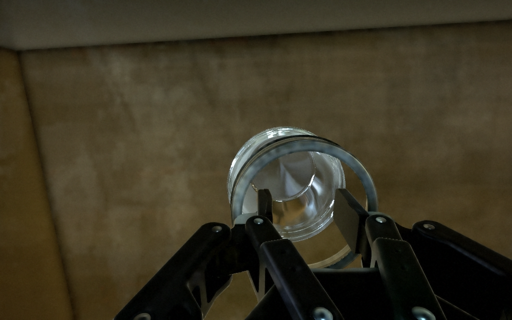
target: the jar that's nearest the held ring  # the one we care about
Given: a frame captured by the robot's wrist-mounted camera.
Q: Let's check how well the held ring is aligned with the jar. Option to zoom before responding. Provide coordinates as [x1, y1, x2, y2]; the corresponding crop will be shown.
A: [110, 50, 380, 320]
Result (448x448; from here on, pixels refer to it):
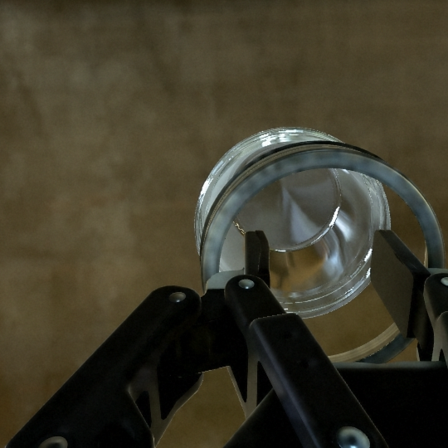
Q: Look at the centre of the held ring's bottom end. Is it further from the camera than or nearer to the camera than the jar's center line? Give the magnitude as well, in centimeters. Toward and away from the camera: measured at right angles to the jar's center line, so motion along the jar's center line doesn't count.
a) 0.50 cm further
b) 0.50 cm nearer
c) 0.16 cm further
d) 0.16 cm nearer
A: a
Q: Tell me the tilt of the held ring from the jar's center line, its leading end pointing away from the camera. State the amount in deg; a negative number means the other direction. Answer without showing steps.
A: 0
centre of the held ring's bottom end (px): [315, 255]
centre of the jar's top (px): [293, 231]
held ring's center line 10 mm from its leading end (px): [320, 264]
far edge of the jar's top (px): [321, 316]
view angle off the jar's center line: 19°
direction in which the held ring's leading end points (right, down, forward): [-0.02, -0.18, 0.98]
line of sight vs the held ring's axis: 22°
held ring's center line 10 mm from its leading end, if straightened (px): [318, 265]
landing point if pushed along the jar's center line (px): [308, 238]
